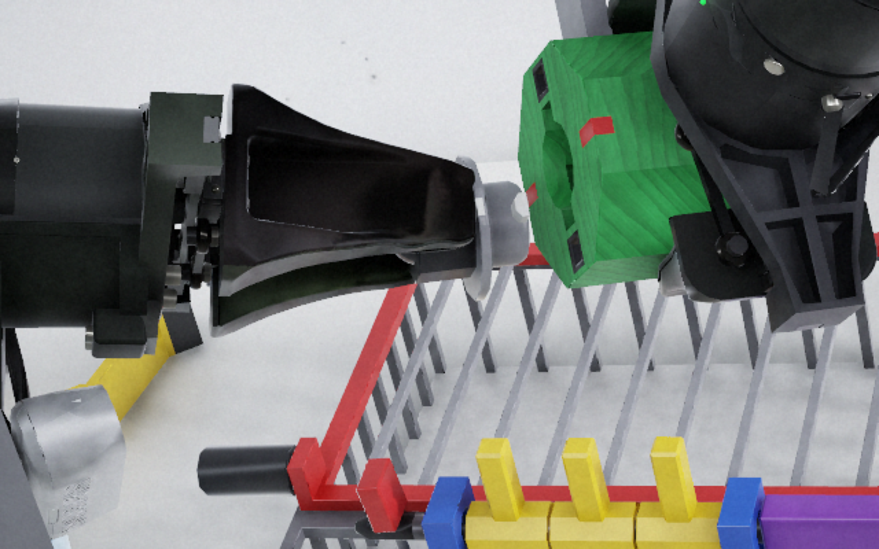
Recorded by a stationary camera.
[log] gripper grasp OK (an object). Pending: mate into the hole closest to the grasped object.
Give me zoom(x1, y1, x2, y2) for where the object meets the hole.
zoom(350, 30, 770, 450)
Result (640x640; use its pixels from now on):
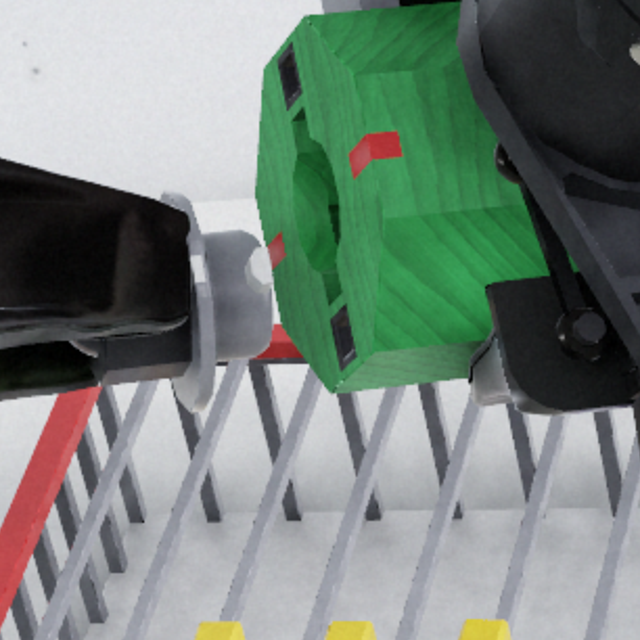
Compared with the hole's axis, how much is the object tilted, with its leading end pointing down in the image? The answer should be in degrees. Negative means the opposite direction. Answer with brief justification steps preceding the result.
Leading end at (260, 291)
10 mm back along its center line: (207, 297)
If it were straight, that would be at (209, 297)
The difference has a component of 0.1 px down in the image
At about 5.42 px/mm, that's 0.1 / 5.42 = 0.0 mm
Its rear end leans asin(0.0 / 10) = 0° that way
So: 0
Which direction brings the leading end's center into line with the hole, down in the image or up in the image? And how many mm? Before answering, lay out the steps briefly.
Leading end at (260, 291), hole at (316, 205)
Gap along the axis ≈ 14.7 mm
Pushed straight in, it lands at (334, 283)
Its miss has a component of 79.6 px down in the image
Scale that way ≈ 5.36 px/mm
Offset = 79.6 / 5.36 = 14.9 mm
So: Up, 14.9 mm
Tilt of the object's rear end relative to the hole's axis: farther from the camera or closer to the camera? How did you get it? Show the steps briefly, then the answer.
Leading end at (260, 291)
10 mm back along its center line: (207, 297)
If it were straight, that would be at (209, 297)
The difference has a component of 1.9 px farther from the camera
At about 1.66 px/mm, that's 1.9 / 1.66 = 1.1 mm
Its rear end leans asin(1.1 / 10) = 6° that way, so its leading end points closer to the camera
So: Farther
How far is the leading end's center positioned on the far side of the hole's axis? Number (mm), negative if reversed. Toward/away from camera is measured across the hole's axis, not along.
-5.0
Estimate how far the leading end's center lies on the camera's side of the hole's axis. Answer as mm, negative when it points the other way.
5.0
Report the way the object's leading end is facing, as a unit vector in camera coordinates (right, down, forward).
[0.98, -0.12, 0.18]
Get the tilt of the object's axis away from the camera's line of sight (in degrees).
78 deg
